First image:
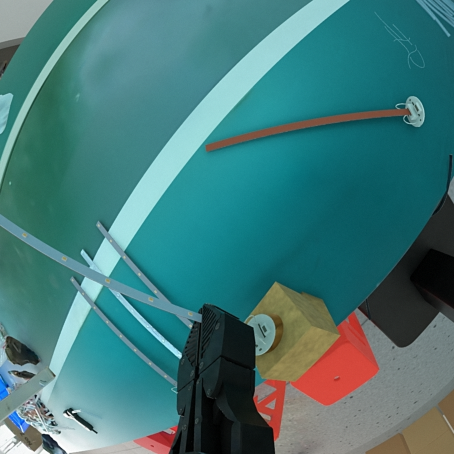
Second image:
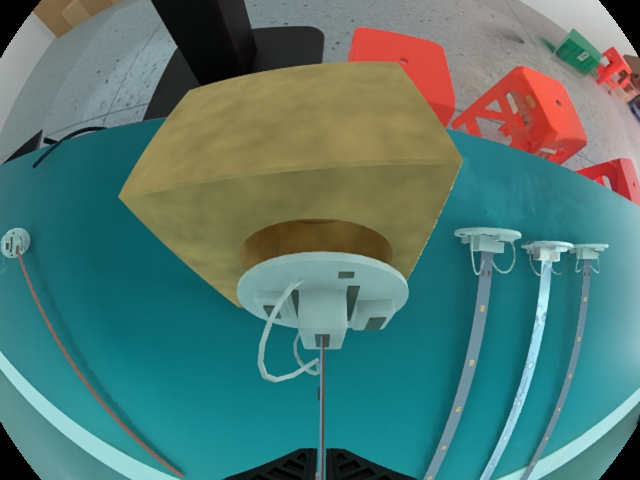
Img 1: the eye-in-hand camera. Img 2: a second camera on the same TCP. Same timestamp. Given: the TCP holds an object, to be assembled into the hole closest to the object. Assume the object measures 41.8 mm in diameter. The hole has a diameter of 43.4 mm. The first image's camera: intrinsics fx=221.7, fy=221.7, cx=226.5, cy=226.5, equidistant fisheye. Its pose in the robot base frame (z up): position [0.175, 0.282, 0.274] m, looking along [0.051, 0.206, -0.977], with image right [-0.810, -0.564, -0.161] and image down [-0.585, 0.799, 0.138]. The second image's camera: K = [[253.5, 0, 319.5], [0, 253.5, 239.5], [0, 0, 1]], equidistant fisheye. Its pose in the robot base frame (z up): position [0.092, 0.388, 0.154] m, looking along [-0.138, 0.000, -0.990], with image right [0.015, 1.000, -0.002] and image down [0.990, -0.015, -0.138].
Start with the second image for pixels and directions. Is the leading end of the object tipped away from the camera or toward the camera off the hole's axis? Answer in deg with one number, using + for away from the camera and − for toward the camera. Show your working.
If it were straight, the object would be seen about 71° from end-on
It's seen about 66° from end-on
Its tail end leans 71 - 66 = 5° toward the camera, so its leading end points away from the camera
So: 5
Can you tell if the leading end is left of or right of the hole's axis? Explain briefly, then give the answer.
Leading end at [322, 297], hole at [316, 264]
Gap along the axis ≈ 11.4 mm
Pushed straight in, it lands at [321, 257]
Its miss has a component of 5.9 px right
Scale that way ≈ 3.62 px/mm
Offset = 5.9 / 3.62 = 1.6 mm
So: right
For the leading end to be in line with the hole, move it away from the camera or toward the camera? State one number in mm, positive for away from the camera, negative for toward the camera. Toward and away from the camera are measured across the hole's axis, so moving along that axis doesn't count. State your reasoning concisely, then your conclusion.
The second image: leading end at [322, 297], hole at [316, 264]
The first image: leading end at [259, 334], hole at [267, 333]
Let g be the gap along the axis, d the offset away from the second image's camera, and s the offset to the right in the second image
s ≈ 1.6 mm
In the second image it looks 8.4 mm out along the axis: 0.9 g + 0.44 d - 0.01 s = 8.4
In the first image it looks 3.8 mm across the axis (down is positive): -0.6 d + 0.8 s = 3.8
Solving: g = 11.4 mm, d = -4.2 mm
So: 4.2
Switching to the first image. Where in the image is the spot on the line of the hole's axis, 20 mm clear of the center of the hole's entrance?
[252, 328]
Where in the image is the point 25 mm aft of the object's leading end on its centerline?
[240, 329]
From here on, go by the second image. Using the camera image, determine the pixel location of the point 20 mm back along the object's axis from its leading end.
[322, 378]
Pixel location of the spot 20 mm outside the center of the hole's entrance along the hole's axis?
[316, 334]
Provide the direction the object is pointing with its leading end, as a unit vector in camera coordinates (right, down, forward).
[0.01, -0.80, 0.60]
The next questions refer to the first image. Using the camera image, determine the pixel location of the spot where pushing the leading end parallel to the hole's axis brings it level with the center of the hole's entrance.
[267, 337]
